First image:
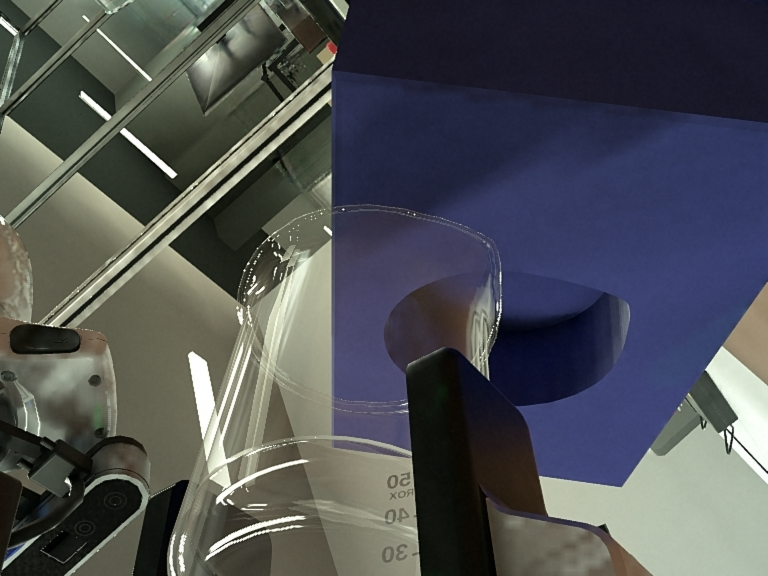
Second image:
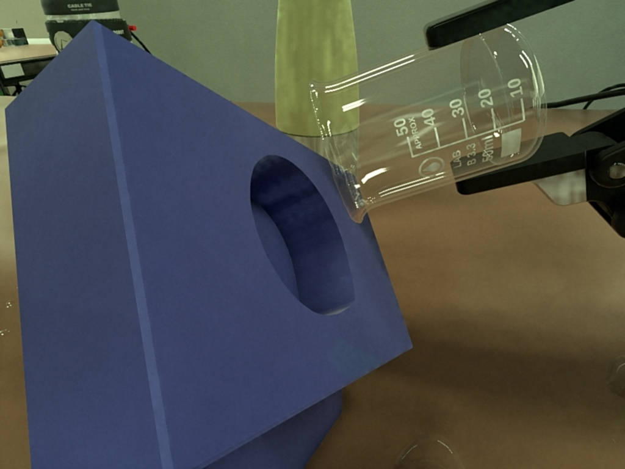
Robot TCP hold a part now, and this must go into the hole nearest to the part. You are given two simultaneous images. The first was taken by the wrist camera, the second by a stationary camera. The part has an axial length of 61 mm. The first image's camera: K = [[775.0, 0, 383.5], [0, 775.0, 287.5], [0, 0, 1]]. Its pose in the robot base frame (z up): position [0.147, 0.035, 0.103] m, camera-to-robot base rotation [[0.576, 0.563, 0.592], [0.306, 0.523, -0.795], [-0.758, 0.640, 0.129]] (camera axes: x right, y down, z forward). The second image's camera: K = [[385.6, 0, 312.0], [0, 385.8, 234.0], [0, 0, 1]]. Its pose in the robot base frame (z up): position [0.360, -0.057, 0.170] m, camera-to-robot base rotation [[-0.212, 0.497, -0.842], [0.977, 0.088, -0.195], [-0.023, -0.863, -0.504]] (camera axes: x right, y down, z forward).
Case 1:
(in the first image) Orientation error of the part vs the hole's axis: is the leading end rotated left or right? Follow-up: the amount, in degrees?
4° left
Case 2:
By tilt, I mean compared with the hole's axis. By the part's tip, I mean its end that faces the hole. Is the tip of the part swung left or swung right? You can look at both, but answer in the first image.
It's swung left.
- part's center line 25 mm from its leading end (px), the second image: [406, 134]
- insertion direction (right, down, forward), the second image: [-0.83, 0.36, 0.42]
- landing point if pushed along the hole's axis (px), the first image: [382, 275]
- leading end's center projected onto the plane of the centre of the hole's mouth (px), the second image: [313, 169]
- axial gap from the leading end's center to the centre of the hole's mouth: 8.6 mm
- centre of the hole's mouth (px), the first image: [508, 344]
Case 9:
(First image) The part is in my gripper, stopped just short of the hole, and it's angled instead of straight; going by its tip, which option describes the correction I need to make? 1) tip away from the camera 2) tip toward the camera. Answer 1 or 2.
2
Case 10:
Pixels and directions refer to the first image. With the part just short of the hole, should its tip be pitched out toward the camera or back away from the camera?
Out toward the camera
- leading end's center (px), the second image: [334, 158]
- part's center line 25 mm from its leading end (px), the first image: [366, 406]
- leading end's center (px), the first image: [377, 311]
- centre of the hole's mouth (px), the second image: [310, 238]
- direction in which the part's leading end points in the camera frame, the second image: [-0.94, 0.28, 0.19]
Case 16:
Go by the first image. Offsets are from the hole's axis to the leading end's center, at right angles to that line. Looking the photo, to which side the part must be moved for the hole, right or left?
Right
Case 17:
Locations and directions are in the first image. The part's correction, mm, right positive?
26.4 mm
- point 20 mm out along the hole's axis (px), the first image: [506, 429]
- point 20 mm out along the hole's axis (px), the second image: [371, 211]
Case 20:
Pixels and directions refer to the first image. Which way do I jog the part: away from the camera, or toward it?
away
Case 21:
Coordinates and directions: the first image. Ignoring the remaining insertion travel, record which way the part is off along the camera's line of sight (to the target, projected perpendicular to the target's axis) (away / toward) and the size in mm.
Toward, 19.1 mm
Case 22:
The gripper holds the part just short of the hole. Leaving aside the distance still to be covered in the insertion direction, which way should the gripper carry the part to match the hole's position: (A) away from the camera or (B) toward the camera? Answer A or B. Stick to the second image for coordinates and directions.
B
